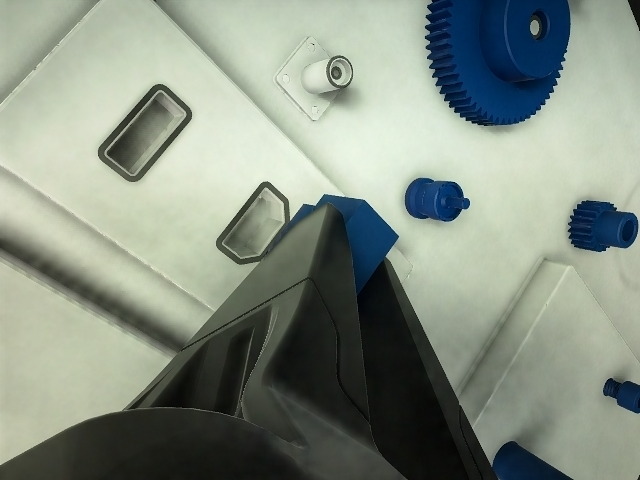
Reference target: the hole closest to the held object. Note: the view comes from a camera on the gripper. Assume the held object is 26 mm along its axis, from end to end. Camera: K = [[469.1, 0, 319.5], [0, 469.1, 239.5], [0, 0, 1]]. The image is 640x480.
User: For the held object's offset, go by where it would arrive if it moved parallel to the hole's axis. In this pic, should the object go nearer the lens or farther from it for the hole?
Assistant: Nearer
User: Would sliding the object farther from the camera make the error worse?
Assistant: Yes
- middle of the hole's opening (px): (258, 227)
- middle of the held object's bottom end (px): (294, 239)
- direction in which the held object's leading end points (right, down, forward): [-0.49, -0.15, 0.86]
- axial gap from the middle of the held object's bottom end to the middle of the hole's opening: 18 mm
